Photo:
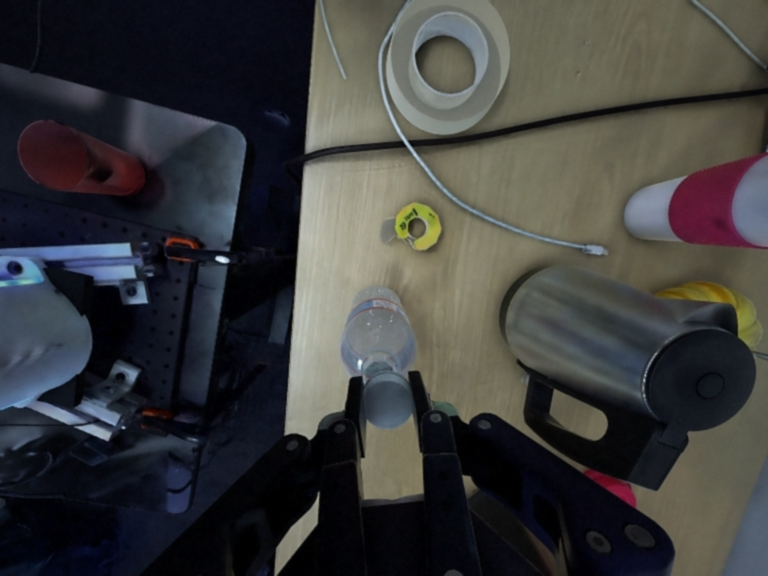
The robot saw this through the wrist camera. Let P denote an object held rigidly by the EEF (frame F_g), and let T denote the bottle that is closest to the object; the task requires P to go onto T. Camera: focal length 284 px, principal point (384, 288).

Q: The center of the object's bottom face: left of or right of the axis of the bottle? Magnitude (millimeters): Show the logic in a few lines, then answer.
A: Leading end at (387, 395), bottle at (379, 375)
Gap along the axis ≈ 26.0 mm
Pushed straight on, it lands at (385, 373)
Its miss has a component of 6.3 px right
Scale that way ≈ 1.51 px/mm
Offset = 6.3 / 1.51 = 4.2 mm
Answer: Right, 4.2 mm
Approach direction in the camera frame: [-0.04, -0.17, 0.99]
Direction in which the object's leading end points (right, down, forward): [-0.01, -0.07, 1.00]
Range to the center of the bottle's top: 19.7 cm
